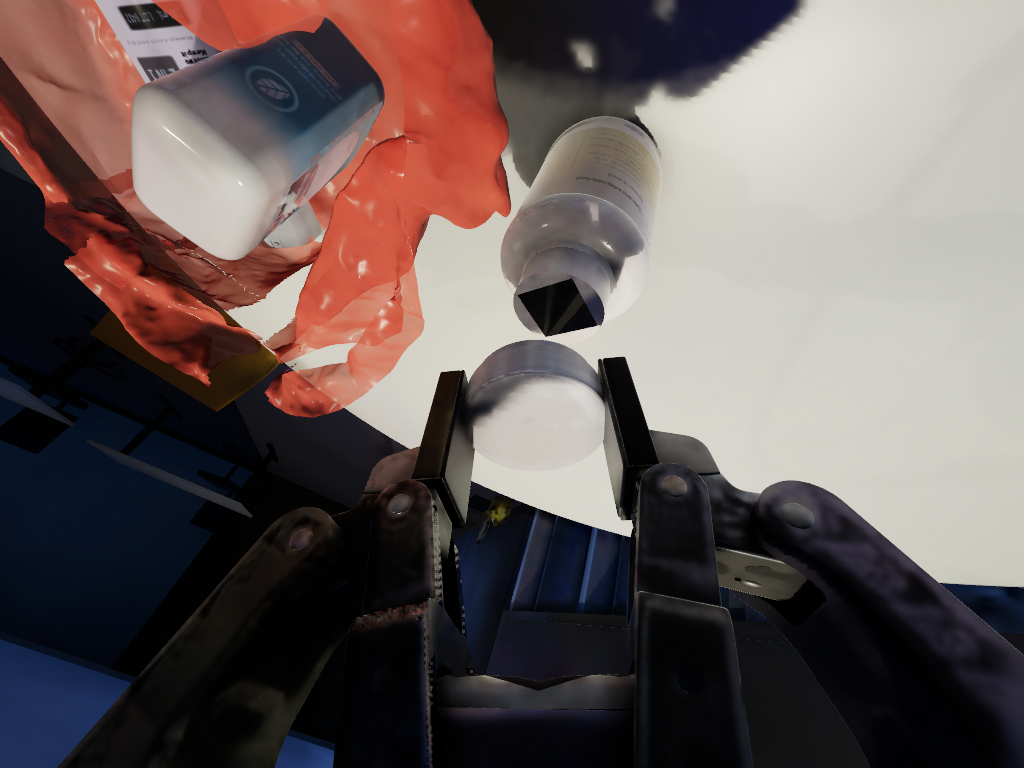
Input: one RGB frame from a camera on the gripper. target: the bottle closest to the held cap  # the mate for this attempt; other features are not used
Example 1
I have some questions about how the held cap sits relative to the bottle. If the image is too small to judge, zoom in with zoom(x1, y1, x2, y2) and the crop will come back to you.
zoom(400, 180, 700, 480)
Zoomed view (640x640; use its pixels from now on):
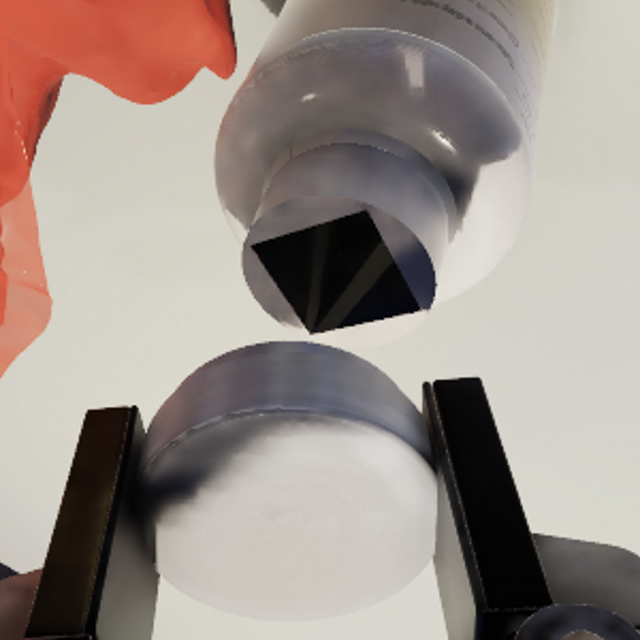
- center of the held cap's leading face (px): [286, 447]
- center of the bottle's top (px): [335, 278]
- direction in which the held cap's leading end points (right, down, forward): [0.04, -0.66, 0.75]
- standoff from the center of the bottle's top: 33 mm
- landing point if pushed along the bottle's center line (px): [338, 289]
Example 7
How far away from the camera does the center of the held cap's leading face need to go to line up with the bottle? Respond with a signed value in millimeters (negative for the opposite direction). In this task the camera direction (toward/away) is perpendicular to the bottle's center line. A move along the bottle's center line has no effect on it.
-2
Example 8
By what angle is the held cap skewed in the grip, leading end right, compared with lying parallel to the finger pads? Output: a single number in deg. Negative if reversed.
1.1
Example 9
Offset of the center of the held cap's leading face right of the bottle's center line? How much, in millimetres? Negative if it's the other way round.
1
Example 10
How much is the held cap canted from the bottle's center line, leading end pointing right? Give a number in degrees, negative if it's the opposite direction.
-12.0
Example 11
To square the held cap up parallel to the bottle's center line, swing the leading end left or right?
right
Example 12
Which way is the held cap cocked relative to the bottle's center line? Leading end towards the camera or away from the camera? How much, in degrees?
15.7° away
